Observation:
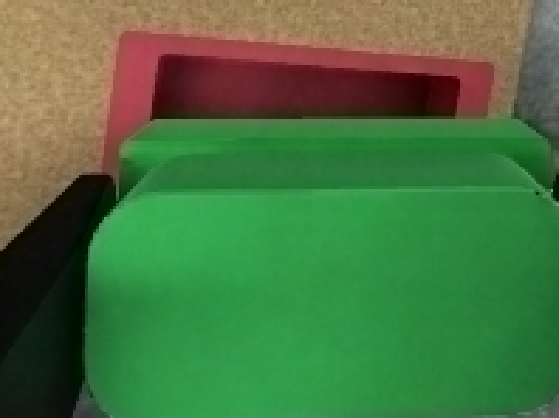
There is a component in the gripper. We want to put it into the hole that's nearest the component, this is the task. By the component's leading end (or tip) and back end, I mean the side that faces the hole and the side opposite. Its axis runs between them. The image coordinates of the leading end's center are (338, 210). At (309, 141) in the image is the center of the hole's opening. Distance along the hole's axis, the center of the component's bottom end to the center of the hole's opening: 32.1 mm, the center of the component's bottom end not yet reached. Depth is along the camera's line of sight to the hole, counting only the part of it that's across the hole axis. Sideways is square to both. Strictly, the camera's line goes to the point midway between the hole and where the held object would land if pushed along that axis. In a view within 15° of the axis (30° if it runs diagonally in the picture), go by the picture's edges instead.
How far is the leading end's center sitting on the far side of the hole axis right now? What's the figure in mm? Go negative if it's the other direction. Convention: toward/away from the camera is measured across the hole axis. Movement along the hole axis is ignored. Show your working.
Leading end at (338, 210), hole at (309, 141)
Gap along the axis ≈ 32.1 mm
Pushed straight in, it lands at (305, 141)
Its miss has a component of 2.4 px toward the camera
Scale that way ≈ 4.34 px/mm
Offset = 2.4 / 4.34 = 0.6 mm
Answer: -0.6
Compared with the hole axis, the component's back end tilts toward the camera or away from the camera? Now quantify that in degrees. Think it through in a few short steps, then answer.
Leading end at (338, 210)
30 mm back along its center line: (340, 280)
If it were straight, that would be at (388, 314)
The difference has a component of 48.8 px toward the camera
At about 6.54 px/mm, that's 48.8 / 6.54 = 7.5 mm
Its back end leans asin(7.5 / 30) = 14° that way, so its leading end points away from the camera
Answer: 14° toward
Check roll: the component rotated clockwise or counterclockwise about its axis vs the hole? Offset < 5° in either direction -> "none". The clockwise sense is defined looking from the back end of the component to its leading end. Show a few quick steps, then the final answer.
Across its leading end, its midline runs from (147, 213) to (520, 208)
Matched to the hole, that would run from (149, 190) to (519, 230)
So it's rolled about 7° counterclockwise
Answer: counterclockwise
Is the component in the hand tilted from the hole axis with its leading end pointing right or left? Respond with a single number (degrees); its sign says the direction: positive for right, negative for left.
7
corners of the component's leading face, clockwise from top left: (149, 118), (521, 117), (519, 299), (144, 309)
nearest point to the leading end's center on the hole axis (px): (343, 211)
